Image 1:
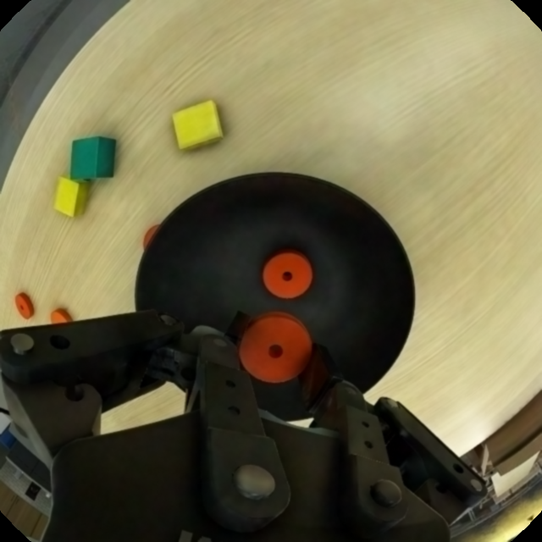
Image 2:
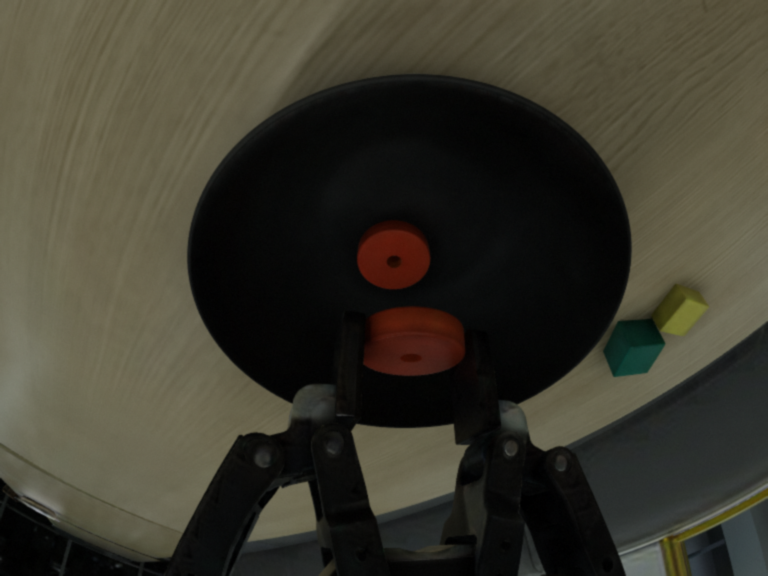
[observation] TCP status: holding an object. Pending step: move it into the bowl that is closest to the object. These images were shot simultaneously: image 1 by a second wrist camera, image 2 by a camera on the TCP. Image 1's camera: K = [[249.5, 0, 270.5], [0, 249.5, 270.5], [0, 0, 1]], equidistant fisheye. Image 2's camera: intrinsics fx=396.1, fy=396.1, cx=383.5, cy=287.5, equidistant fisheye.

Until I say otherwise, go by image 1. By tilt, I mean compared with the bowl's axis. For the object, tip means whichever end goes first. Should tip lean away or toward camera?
toward
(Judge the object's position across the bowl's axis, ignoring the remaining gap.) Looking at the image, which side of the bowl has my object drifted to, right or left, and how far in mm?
Right, 1 mm
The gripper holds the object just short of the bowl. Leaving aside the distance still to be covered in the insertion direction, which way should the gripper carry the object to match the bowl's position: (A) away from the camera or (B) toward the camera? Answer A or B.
B
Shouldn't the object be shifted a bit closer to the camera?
Yes
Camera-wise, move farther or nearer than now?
Nearer
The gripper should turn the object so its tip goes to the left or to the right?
So the tip goes to the right.
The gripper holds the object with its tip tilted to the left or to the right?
The tip is tilted to the left.
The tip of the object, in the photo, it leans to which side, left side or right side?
left
